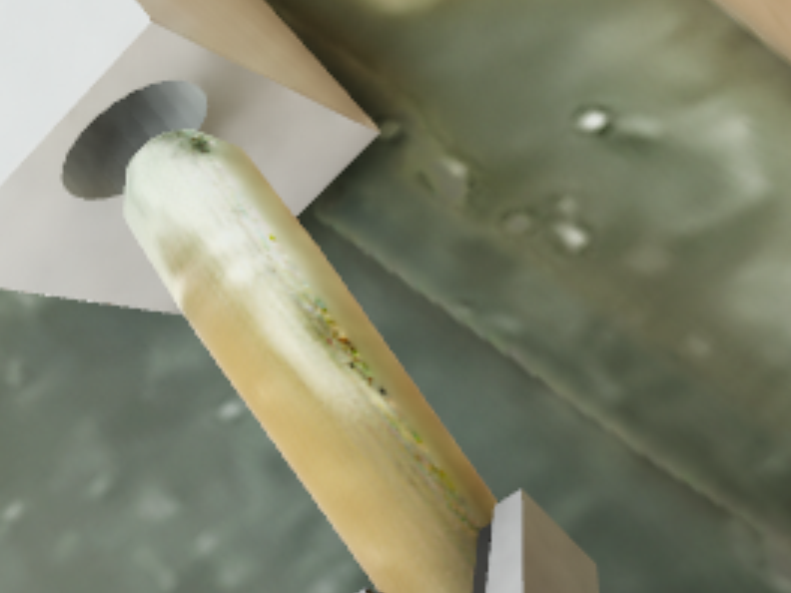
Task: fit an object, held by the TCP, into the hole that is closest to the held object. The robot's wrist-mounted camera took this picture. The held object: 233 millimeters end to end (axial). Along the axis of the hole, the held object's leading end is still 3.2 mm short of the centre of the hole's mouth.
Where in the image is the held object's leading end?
[164, 154]
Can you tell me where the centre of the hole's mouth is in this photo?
[135, 141]
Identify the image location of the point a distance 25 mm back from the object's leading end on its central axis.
[261, 294]
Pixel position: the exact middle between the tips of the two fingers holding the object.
[466, 589]
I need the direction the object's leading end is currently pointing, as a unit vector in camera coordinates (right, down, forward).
[-0.54, -0.75, 0.38]
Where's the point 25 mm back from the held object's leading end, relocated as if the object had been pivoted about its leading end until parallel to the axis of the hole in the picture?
[271, 287]
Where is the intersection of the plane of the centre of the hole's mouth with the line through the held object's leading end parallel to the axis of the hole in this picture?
[151, 138]
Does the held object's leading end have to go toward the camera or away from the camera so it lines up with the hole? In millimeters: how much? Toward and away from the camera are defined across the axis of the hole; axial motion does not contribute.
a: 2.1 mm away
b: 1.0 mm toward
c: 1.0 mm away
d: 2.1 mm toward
d
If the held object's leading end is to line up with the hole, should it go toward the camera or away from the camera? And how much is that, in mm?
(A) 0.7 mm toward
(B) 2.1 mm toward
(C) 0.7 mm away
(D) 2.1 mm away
B
